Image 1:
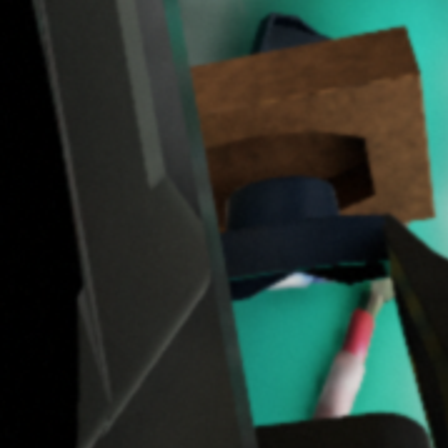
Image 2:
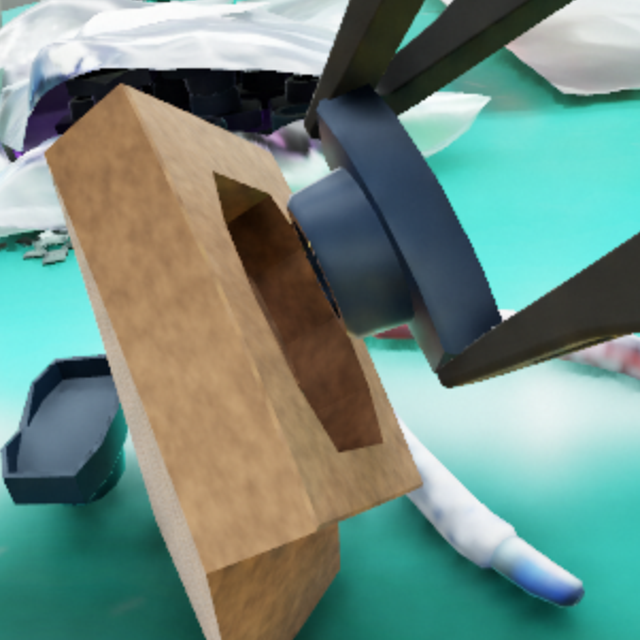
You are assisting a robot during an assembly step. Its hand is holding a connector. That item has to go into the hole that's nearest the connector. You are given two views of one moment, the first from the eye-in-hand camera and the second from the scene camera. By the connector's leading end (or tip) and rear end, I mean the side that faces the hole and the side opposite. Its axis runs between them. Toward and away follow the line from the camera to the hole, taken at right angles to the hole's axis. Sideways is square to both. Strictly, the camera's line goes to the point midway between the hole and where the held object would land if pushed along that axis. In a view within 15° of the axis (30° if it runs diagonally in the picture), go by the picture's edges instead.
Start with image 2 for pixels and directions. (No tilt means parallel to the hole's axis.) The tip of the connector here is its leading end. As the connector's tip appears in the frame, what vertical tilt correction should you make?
Tip tilted down

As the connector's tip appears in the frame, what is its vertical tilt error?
Tip tilted up

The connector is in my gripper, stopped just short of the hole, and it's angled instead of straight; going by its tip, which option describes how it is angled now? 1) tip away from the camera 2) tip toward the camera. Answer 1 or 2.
2

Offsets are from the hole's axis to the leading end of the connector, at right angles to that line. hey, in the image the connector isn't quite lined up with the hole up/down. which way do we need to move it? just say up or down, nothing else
down

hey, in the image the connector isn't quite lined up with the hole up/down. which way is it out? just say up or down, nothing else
up

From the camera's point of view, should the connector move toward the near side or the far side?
Toward the far side.

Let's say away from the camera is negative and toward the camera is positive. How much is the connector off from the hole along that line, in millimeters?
+2 mm
